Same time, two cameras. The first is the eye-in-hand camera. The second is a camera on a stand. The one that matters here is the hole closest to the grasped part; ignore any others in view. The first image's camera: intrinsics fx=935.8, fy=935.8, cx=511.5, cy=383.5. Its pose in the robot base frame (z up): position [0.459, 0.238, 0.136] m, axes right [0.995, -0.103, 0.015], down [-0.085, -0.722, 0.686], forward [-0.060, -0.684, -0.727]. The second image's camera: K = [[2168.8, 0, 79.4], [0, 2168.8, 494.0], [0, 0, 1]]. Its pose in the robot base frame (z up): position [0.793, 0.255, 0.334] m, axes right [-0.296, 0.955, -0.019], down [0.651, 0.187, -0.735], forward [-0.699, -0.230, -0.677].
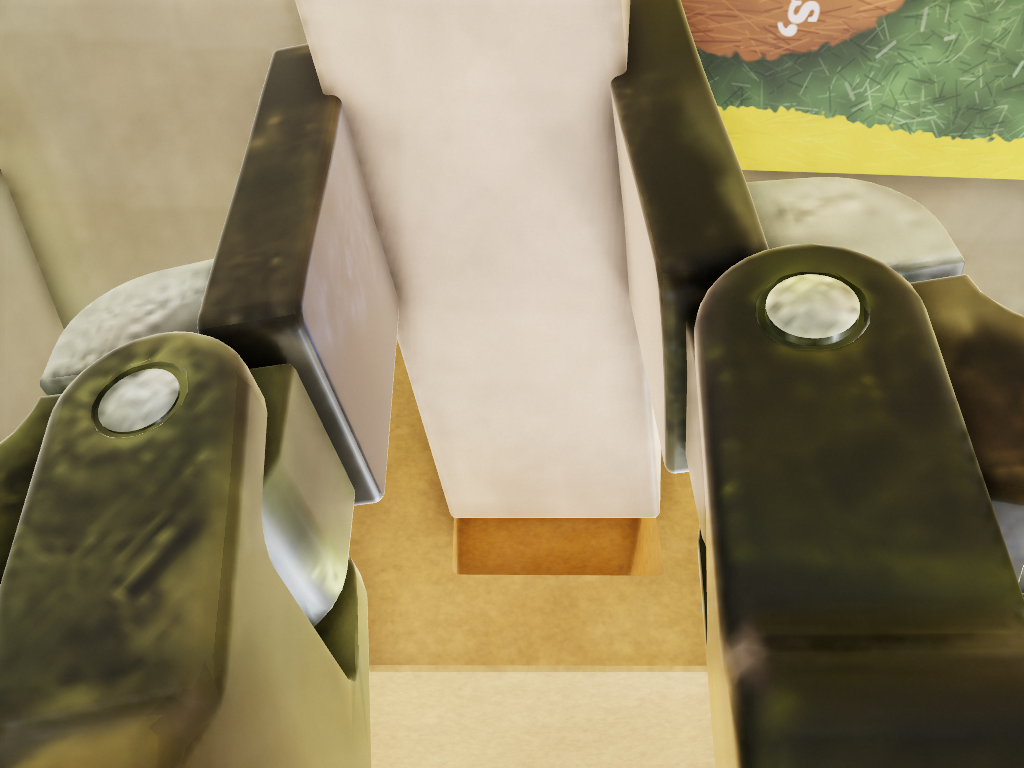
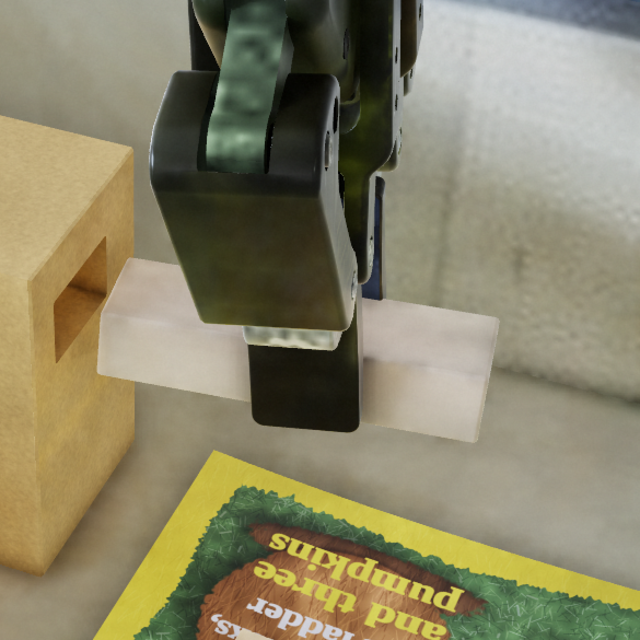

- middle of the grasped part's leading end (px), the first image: [558, 474]
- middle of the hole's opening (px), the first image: [555, 522]
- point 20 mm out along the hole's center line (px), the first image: [567, 408]
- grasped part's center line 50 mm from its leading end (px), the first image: [488, 79]
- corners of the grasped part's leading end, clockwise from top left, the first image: [469, 433], [661, 429], [660, 521], [449, 521]
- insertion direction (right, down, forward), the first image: [-0.03, 0.73, 0.69]
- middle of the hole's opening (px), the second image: [81, 299]
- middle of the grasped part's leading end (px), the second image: [112, 314]
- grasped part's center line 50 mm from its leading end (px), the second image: [354, 356]
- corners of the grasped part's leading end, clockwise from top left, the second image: [127, 255], [123, 316], [95, 375], [99, 312]
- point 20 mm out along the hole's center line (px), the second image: [170, 323]
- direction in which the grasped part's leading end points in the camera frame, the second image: [-0.97, -0.18, 0.17]
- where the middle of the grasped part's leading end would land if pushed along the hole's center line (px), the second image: [81, 306]
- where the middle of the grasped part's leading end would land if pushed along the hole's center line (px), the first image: [554, 510]
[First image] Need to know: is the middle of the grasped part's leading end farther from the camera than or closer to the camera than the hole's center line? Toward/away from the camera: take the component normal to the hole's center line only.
farther
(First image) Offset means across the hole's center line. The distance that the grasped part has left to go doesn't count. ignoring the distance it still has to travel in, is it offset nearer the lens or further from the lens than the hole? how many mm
further from the lens, 2 mm
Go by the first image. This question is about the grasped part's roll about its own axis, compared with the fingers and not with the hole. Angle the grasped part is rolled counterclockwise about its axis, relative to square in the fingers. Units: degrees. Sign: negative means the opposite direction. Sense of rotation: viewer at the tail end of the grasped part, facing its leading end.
-8
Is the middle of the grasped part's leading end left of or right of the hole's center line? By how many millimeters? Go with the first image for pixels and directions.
0 mm
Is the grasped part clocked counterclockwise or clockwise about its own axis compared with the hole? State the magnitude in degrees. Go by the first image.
clockwise, 8 deg
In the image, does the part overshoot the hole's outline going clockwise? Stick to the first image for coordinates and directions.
Yes.
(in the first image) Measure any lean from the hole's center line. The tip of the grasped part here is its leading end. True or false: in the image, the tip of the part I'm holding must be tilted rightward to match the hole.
False
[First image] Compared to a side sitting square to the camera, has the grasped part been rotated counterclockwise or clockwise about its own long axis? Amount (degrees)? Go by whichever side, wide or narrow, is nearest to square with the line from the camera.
clockwise, 13 deg
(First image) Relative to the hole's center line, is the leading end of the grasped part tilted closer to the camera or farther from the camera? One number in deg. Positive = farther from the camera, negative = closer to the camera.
-1
